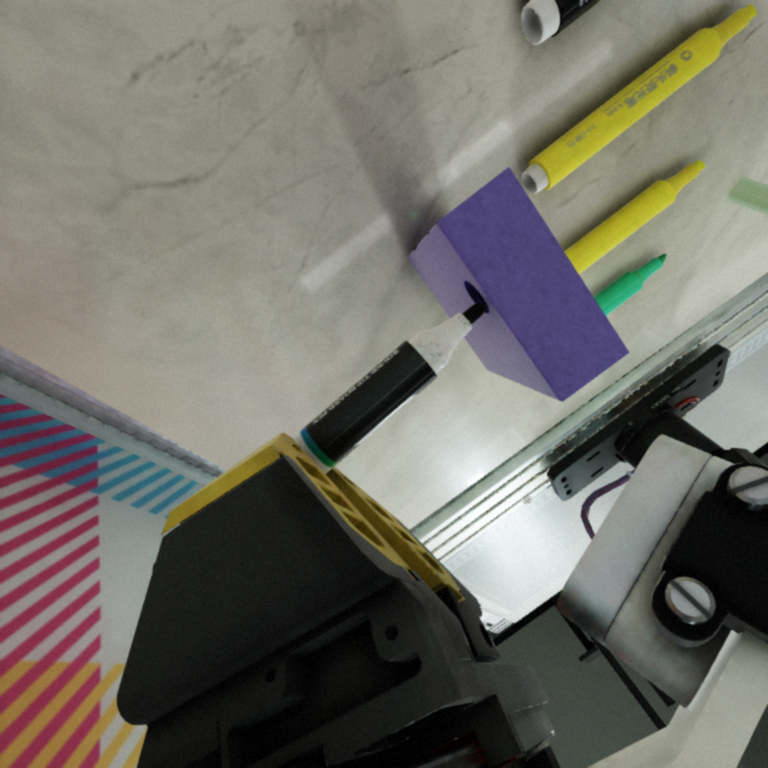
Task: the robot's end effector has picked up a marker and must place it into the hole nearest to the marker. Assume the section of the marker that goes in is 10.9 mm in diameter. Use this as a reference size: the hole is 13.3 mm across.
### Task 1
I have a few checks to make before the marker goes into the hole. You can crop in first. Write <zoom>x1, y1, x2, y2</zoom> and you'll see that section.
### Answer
<zoom>370, 260, 520, 410</zoom>
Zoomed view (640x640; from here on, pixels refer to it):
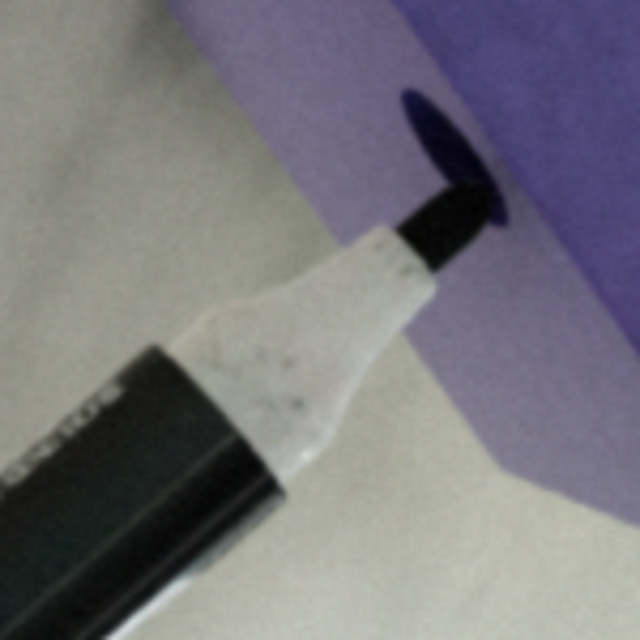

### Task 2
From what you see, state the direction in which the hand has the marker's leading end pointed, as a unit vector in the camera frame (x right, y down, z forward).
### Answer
[0.76, -0.65, -0.03]

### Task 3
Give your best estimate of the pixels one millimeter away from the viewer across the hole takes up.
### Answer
3.1

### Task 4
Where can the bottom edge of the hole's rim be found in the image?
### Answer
(506, 227)

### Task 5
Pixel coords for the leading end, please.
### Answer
(488, 188)

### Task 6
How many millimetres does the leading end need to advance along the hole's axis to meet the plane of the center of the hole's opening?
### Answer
1.0 mm

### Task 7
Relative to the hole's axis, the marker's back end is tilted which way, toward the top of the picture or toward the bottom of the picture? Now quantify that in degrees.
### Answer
down, 4 deg

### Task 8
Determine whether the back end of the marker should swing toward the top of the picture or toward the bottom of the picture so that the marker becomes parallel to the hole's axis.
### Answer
up

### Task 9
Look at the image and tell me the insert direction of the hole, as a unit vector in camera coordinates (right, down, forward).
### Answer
[0.80, -0.60, -0.05]

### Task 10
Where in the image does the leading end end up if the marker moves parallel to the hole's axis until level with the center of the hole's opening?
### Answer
(498, 180)

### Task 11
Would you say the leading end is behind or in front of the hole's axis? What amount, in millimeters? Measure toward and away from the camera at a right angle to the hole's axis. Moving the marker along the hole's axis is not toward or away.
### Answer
in front, 6.9 mm

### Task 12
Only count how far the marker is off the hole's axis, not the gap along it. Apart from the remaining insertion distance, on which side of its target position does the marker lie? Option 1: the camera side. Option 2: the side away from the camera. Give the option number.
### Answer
1

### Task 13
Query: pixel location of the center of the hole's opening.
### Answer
(454, 158)

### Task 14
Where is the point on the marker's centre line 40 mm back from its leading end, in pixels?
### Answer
(75, 544)

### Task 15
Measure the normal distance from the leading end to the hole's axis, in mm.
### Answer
7.7 mm
